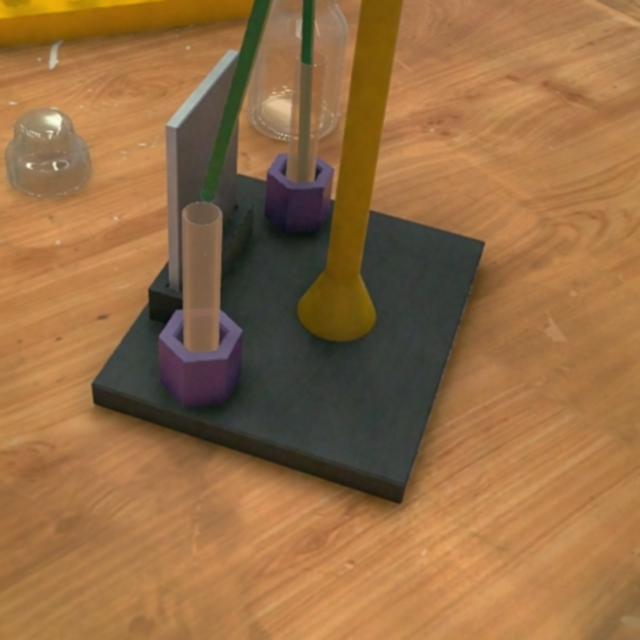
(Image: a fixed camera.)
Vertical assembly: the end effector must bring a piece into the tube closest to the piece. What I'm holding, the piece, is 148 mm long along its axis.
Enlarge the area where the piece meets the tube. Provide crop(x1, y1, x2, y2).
crop(130, 100, 270, 240)
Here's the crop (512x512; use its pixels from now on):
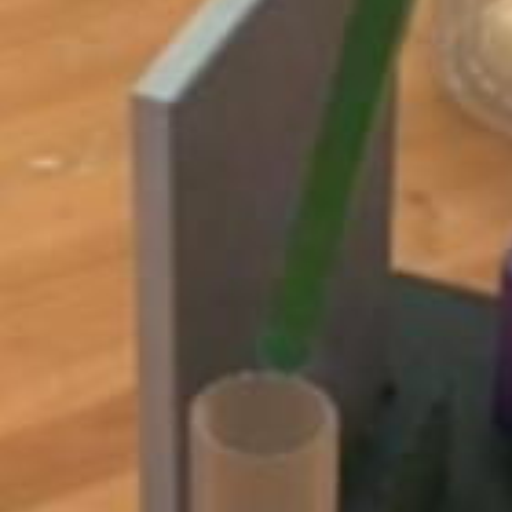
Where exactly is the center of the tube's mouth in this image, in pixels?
(263, 415)
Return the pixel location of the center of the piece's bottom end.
(280, 366)
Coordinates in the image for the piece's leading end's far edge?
(281, 347)
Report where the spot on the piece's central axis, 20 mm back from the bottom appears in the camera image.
(327, 201)
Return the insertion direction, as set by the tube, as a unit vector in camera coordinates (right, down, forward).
[-0.09, 0.71, 0.70]
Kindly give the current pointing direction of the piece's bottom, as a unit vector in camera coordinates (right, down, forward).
[-0.28, 0.57, 0.77]
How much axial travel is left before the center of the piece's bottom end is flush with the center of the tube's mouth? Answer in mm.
3.7 mm
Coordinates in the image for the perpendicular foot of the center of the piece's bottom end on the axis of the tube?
(263, 380)
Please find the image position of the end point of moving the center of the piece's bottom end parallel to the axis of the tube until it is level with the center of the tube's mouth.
(280, 400)
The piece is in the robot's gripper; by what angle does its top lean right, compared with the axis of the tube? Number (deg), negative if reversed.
+10
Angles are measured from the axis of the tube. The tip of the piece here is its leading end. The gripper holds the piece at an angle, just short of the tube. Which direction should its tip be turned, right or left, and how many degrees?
Right, 10 degrees
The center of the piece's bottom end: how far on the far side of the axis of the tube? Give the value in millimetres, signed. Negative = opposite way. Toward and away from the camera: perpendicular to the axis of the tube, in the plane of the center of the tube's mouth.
+2.1
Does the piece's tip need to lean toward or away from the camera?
It needs to lean toward the camera.
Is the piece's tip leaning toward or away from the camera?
It's leaning away from the camera.
